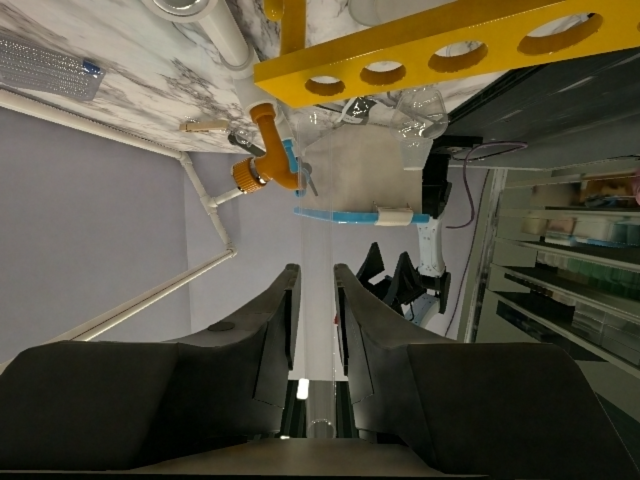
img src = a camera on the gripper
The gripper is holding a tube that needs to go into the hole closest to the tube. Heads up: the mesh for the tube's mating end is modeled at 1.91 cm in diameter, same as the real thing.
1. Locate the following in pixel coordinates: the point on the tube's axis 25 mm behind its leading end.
(314, 157)
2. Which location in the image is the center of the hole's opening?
(325, 86)
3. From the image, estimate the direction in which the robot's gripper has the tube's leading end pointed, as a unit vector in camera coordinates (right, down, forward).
[-0.02, -0.99, -0.11]
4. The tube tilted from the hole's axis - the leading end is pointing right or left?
Left
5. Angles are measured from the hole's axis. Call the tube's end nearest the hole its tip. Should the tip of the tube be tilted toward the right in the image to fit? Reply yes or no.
yes
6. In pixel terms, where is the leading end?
(313, 111)
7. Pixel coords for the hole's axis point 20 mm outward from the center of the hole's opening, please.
(323, 125)
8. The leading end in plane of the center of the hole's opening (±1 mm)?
No
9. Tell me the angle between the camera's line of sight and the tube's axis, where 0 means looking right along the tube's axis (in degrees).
68
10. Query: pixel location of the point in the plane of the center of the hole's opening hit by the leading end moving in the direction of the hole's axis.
(314, 86)
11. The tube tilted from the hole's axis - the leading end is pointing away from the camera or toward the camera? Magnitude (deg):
2 deg away
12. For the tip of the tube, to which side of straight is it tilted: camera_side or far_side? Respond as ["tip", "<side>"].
["tip", "far_side"]
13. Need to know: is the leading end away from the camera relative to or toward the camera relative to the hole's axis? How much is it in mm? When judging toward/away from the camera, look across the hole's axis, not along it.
0.6 mm away
